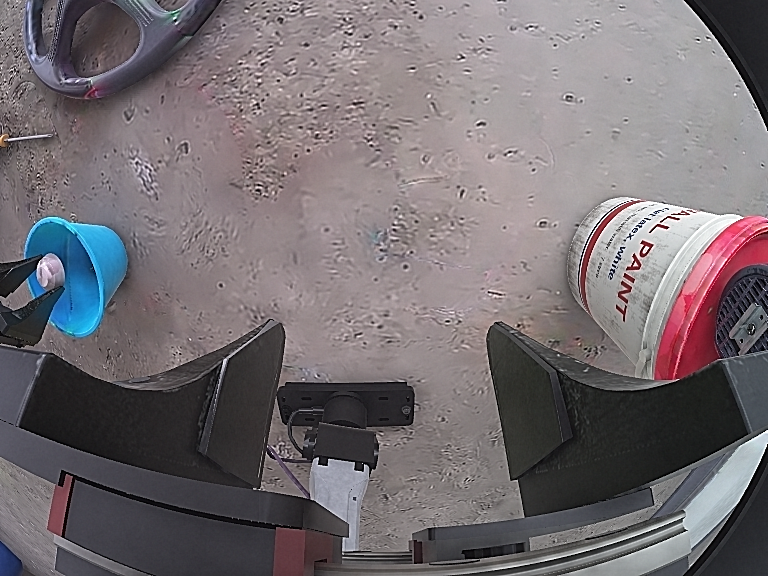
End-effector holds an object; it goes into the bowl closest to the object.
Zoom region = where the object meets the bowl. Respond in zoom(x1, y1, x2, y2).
zoom(0, 130, 240, 370)
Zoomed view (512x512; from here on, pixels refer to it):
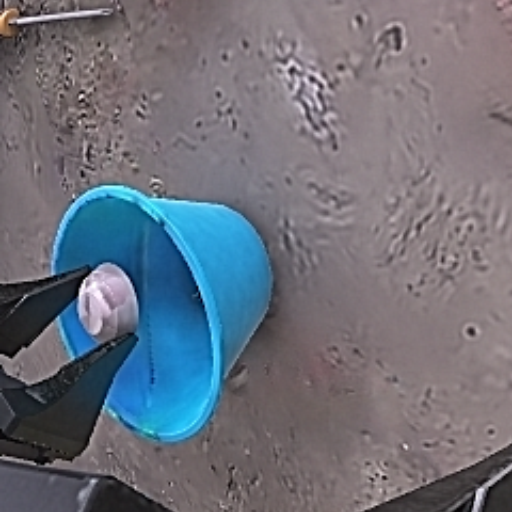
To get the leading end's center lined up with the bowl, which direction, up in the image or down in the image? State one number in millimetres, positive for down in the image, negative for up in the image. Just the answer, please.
13.4
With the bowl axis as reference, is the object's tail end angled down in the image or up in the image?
Up
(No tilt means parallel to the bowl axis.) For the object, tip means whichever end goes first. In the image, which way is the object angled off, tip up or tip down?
Tip down
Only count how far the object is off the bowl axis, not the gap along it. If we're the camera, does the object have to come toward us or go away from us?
toward us
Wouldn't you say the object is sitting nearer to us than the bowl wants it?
No
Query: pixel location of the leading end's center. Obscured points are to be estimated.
(114,303)
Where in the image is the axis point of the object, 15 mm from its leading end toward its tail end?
(97,310)
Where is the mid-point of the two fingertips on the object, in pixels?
(107,299)
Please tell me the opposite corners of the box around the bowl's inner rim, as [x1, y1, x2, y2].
[76, 201, 221, 416]
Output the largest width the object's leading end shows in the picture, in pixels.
83
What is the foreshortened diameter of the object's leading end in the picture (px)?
45
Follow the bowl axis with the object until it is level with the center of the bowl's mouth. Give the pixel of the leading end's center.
(127,296)
